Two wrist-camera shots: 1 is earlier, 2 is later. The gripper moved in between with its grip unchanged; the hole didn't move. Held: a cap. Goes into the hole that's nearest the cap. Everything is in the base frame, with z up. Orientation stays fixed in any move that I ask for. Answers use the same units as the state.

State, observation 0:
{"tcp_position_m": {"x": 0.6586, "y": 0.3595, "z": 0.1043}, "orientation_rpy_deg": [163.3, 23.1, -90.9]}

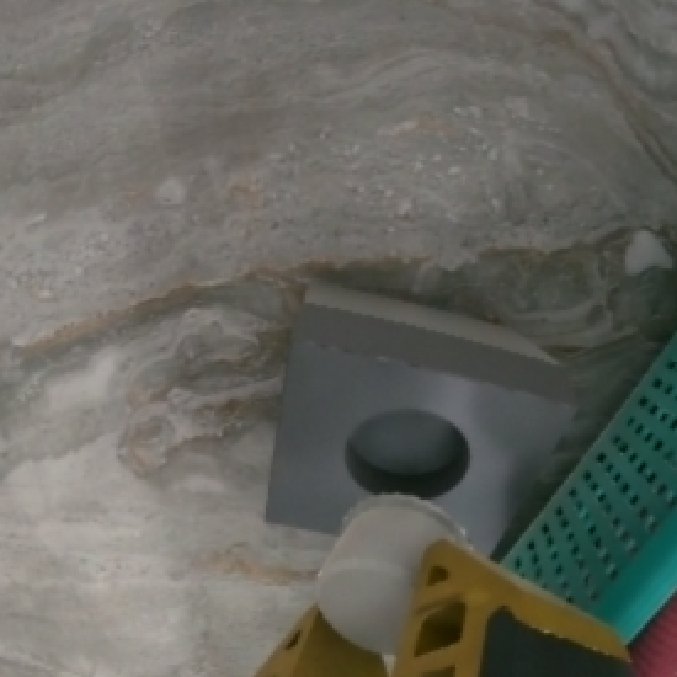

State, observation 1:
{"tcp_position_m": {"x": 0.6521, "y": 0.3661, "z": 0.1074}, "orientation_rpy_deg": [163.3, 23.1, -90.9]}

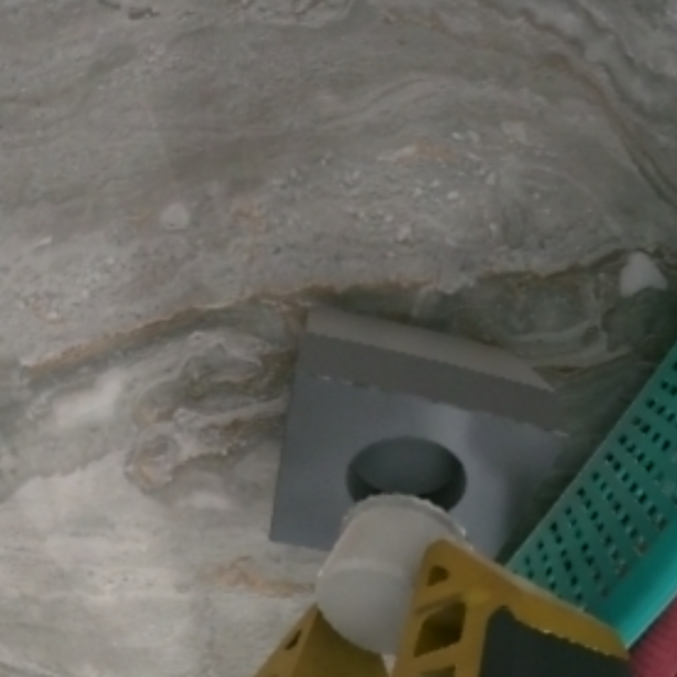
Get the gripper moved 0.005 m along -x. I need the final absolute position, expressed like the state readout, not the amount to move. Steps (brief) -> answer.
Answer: Now at {"x": 0.6521, "y": 0.3661, "z": 0.1074}
Move by {"x": -0.0050, "y": 0.0000, "z": 0.0000}
x: 0.6521 - 0.0050 = 0.6471
y: 0.3661 + 0.0000 = 0.3661
z: 0.1074 + 0.0000 = 0.1074
So: {"x": 0.6471, "y": 0.3661, "z": 0.1074}

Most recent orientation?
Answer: [163.3, 23.1, -90.9]
